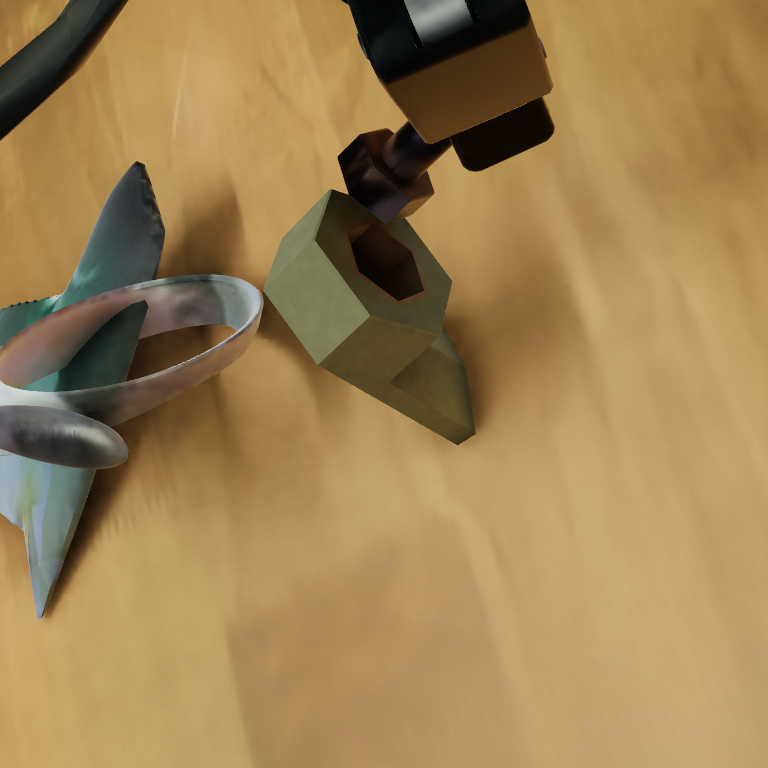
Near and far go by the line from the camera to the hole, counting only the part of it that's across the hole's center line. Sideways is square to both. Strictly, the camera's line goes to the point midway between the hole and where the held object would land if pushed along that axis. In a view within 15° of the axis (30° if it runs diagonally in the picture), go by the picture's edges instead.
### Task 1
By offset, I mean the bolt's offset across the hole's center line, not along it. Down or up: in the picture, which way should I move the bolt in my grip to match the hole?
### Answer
down
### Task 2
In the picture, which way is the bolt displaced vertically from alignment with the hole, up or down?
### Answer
Up
